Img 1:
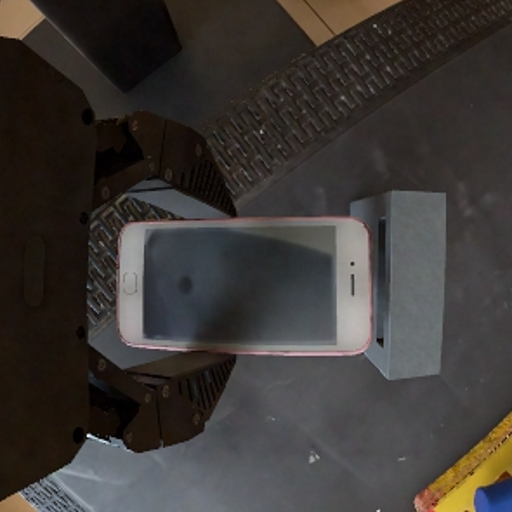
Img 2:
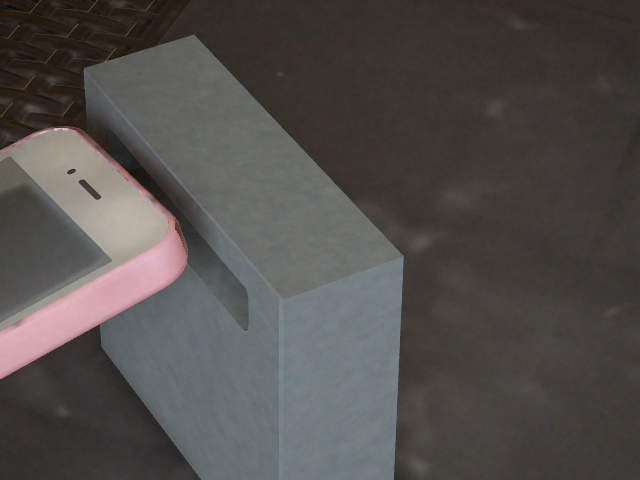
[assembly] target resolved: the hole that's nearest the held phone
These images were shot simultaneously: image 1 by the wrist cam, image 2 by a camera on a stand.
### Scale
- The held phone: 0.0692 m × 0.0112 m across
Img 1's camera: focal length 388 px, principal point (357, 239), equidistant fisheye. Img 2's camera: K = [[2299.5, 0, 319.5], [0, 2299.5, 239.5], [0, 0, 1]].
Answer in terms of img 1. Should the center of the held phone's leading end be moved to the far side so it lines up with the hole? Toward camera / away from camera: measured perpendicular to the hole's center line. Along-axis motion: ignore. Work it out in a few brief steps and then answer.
Img 1: leading end at (372, 285), hole at (381, 283)
Img 2: leading end at (134, 186), hole at (175, 227)
Let g be the gap along the axis, d the offset away from img 1's camera, and s the offset downward in img 1
s ≈ 0.8 mm
In img 1 it looks 4.4 mm out along the axis: 0.95 g + 0.31 d = 4.4
In img 2 it looks -11.9 mm across the axis (down is positive): 0.84 d + 0.55 s = -11.9
Solving: g = 9.4 mm, d = -14.7 mm
Final answer: Yes

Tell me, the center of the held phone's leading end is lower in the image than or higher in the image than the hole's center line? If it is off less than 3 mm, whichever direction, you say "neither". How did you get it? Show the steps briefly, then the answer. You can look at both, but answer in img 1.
Leading end at (372, 285), hole at (381, 283)
Gap along the axis ≈ 9.5 mm
Pushed straight in, it lands at (390, 284)
Its miss has a component of 1.6 px toward the bottom of the picture
Scale that way ≈ 1.89 px/mm
Offset = 1.6 / 1.89 = 0.8 mm
Final answer: neither

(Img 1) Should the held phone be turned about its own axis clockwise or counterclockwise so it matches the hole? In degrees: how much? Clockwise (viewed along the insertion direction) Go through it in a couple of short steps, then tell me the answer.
Across its leading end, its midline runs from (371, 228) to (373, 342)
Matched to the hole, that would run from (372, 227) to (372, 340)
So it's rolled about 10° counterclockwise
Final answer: Clockwise, 10 degrees

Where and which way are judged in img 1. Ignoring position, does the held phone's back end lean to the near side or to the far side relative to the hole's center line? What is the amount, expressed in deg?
Far side, 12 degrees
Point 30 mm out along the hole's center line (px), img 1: (327, 284)
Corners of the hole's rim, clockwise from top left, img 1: (378, 218), (386, 217), (383, 349), (376, 342)
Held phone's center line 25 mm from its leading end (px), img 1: (322, 285)
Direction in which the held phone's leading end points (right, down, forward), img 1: [1.00, -0.01, 0.05]
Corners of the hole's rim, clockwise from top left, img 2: (107, 125), (248, 291), (248, 336), (110, 169)
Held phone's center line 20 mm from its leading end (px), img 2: (58, 227)
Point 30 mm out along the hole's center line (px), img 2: (59, 267)
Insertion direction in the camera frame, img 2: [0.87, -0.31, 0.39]
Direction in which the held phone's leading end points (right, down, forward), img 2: [0.84, -0.47, 0.27]
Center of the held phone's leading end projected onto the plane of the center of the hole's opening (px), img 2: (171, 174)

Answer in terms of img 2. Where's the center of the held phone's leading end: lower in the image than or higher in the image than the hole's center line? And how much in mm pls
Higher, 12.0 mm

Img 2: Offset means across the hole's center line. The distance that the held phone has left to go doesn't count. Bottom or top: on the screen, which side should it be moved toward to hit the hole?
bottom
